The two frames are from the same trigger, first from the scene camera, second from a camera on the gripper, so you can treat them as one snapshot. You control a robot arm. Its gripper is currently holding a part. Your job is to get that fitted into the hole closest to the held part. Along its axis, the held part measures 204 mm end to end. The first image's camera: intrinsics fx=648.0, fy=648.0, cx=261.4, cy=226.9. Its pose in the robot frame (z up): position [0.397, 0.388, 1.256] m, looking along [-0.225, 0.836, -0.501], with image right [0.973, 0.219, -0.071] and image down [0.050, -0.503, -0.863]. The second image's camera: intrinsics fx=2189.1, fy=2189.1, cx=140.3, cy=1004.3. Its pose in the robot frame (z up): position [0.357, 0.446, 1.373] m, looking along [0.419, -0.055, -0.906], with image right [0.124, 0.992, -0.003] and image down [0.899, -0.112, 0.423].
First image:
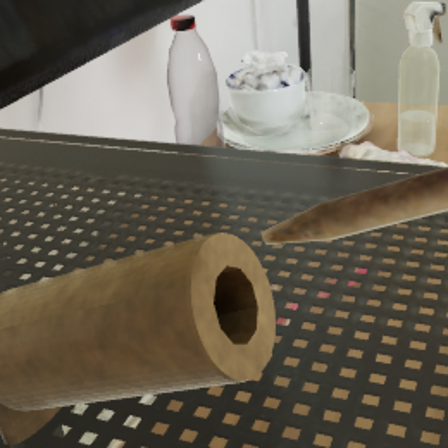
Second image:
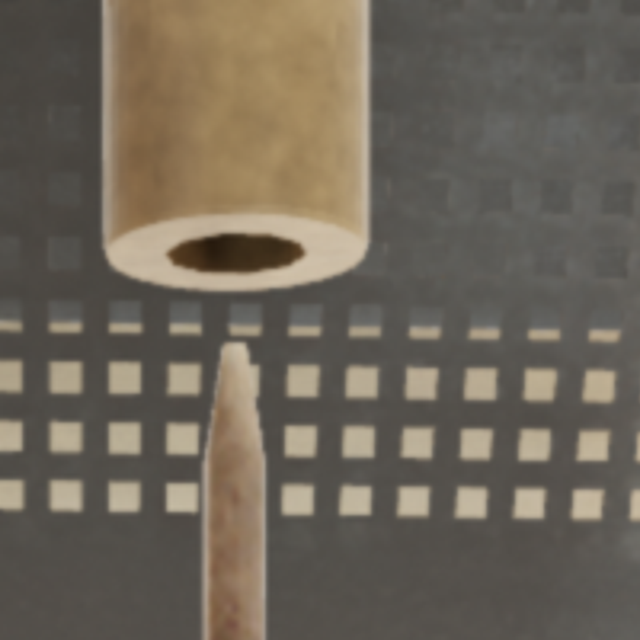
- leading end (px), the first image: x=265, y=237
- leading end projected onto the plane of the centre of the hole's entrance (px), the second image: x=234, y=218
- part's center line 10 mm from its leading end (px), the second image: x=233, y=492
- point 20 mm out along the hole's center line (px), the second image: x=236, y=533
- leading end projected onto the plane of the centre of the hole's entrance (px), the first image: x=206, y=253
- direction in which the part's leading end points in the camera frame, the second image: [0.01, -1.00, -0.04]

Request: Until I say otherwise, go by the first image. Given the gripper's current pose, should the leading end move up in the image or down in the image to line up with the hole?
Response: down

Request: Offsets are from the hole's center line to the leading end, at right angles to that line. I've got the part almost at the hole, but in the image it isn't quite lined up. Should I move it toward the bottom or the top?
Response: bottom
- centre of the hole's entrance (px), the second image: x=236, y=254
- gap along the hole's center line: 8.5 mm
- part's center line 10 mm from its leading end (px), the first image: x=343, y=217
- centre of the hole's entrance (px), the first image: x=237, y=304

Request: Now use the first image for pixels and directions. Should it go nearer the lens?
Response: No

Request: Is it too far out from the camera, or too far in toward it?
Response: Too far in toward the camera, 4.1 mm.
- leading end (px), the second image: x=234, y=345
